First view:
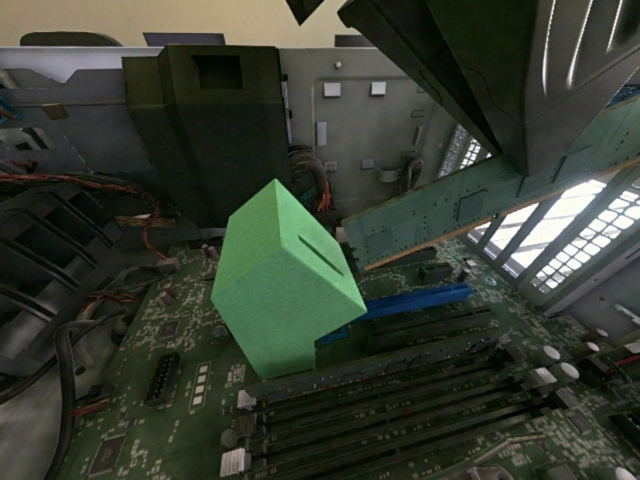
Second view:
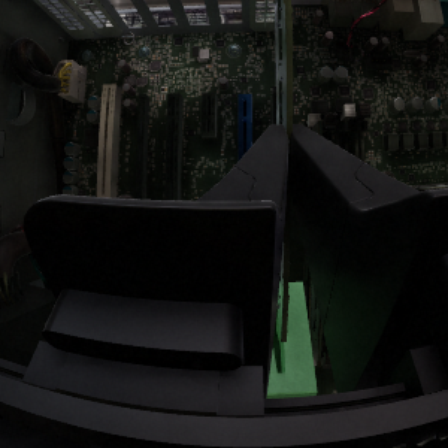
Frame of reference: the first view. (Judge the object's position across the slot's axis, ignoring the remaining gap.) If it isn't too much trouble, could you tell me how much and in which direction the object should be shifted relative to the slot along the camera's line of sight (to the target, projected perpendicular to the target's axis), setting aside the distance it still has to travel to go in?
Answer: 2.5 mm toward the camera

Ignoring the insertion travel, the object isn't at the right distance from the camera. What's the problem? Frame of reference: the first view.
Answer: It's too far from the camera.

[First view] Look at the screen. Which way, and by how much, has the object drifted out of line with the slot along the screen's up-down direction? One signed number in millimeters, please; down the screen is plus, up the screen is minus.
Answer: +3.1 mm

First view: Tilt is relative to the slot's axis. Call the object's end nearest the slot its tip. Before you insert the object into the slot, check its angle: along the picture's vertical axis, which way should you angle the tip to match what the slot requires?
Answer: Down

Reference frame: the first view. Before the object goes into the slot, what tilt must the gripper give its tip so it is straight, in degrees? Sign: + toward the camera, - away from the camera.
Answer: -12°
